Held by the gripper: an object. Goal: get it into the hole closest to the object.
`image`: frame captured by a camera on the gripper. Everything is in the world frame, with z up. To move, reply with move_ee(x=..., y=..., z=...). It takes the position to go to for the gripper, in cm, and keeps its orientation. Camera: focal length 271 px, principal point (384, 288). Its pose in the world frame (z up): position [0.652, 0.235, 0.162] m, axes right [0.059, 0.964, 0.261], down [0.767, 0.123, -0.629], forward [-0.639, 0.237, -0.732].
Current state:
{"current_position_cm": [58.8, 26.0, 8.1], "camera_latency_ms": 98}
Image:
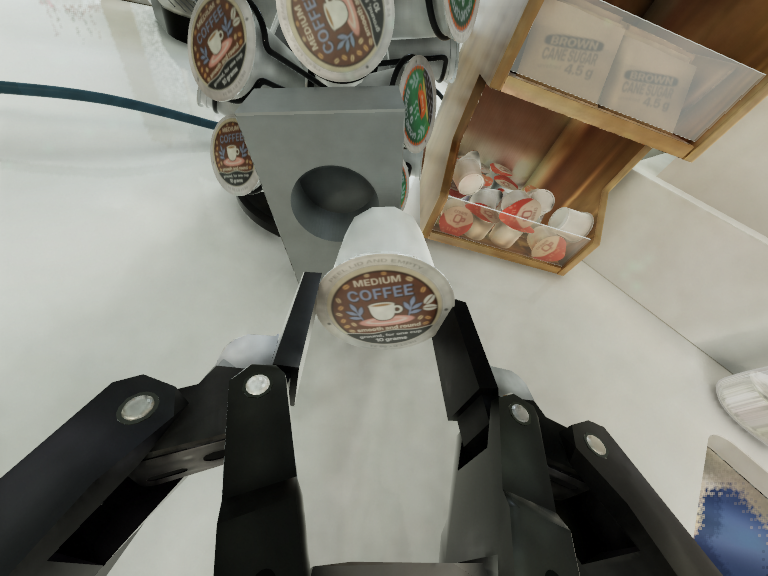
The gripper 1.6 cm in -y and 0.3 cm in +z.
move_ee(x=58.8, y=24.4, z=8.4)
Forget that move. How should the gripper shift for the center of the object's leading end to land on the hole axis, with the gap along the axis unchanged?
move_ee(x=58.8, y=23.6, z=8.1)
